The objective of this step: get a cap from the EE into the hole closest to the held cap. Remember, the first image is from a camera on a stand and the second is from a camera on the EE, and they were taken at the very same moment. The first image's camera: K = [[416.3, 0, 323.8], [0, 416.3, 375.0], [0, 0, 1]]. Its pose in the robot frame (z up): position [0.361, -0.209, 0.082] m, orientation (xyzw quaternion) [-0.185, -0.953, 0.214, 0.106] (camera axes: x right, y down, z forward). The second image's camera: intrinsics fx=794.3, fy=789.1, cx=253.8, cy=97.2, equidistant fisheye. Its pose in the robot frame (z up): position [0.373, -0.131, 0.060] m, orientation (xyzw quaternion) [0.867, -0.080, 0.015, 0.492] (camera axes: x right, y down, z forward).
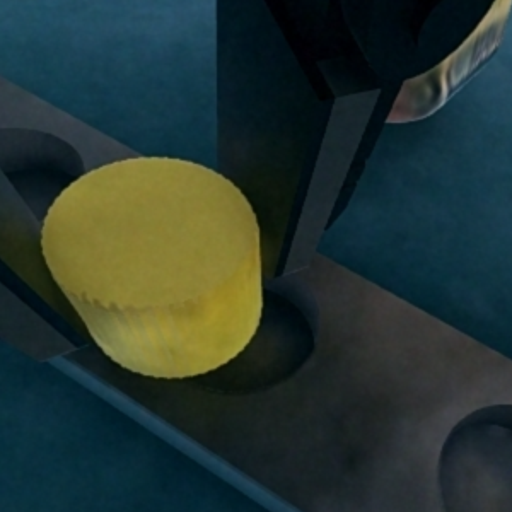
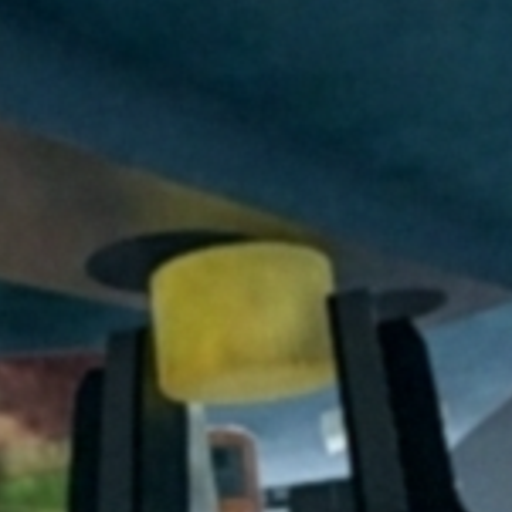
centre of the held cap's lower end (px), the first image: [178, 305]
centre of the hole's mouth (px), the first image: [237, 316]
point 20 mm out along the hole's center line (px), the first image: [228, 237]
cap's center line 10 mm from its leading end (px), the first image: [167, 268]
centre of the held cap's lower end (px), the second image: [240, 274]
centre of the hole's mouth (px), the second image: [179, 265]
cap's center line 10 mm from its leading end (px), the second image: [246, 331]
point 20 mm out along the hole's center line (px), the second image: [189, 383]
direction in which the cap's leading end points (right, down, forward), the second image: [-0.11, -0.85, 0.52]
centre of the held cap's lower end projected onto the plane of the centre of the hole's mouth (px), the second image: [239, 267]
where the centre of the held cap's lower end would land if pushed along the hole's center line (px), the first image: [180, 309]
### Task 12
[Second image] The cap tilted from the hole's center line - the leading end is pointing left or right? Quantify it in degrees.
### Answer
0°
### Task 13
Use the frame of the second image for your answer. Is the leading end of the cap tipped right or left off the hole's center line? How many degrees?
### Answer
0°
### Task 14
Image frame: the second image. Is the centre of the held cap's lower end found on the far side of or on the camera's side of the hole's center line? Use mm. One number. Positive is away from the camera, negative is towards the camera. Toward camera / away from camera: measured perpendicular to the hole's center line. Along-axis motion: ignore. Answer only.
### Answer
3
